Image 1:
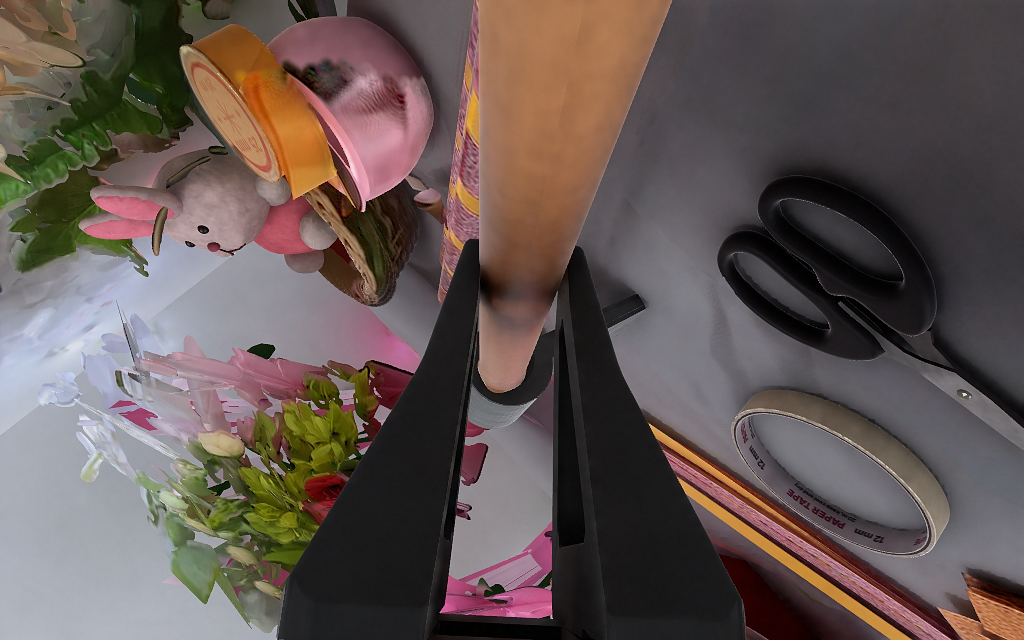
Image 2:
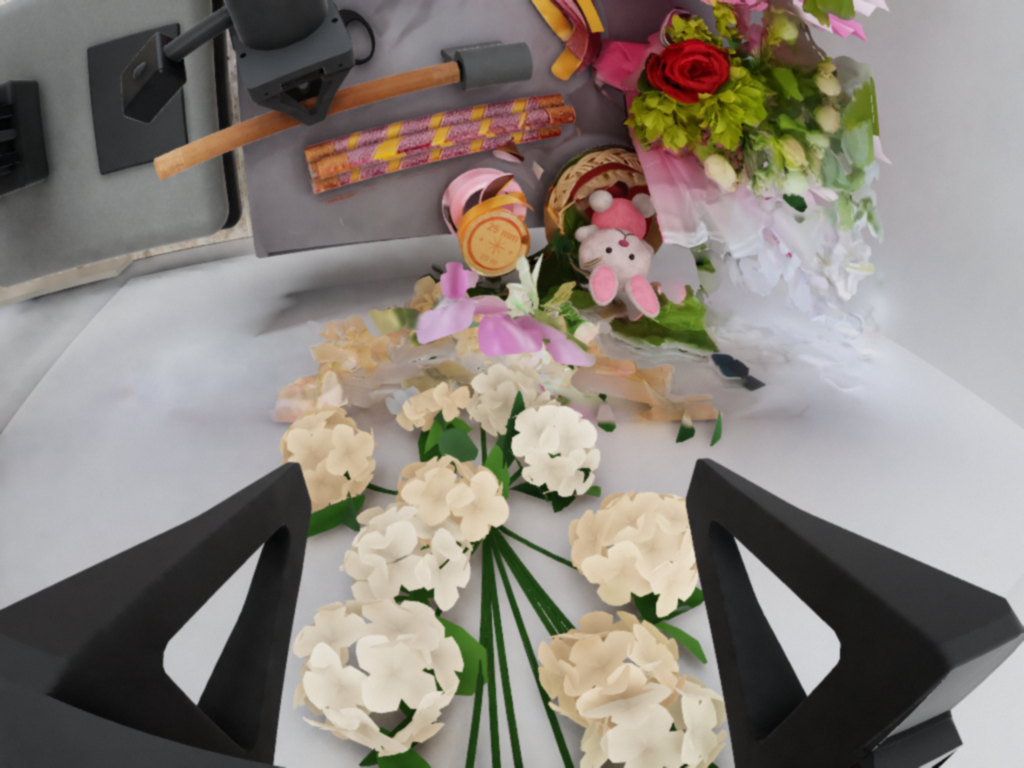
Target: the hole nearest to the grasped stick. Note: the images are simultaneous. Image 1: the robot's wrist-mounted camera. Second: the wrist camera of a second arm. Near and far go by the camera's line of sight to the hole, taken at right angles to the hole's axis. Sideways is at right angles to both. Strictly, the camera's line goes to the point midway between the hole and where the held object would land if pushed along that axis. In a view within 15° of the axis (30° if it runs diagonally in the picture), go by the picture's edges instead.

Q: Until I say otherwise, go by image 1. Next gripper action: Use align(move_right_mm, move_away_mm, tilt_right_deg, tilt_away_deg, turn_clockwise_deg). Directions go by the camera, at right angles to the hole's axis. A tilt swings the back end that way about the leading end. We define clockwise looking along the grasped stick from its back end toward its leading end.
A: align(1.2, 5.2, 3, 7, 0)
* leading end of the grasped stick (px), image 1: (502, 368)
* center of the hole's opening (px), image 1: (509, 362)
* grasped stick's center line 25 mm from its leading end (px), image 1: (504, 356)
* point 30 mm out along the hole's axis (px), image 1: (522, 340)
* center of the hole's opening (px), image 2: (460, 70)
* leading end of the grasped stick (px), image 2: (456, 71)
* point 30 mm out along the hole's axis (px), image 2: (424, 77)
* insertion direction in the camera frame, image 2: [0.93, -0.30, 0.19]
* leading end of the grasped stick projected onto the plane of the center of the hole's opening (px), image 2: (461, 70)
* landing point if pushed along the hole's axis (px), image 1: (500, 371)
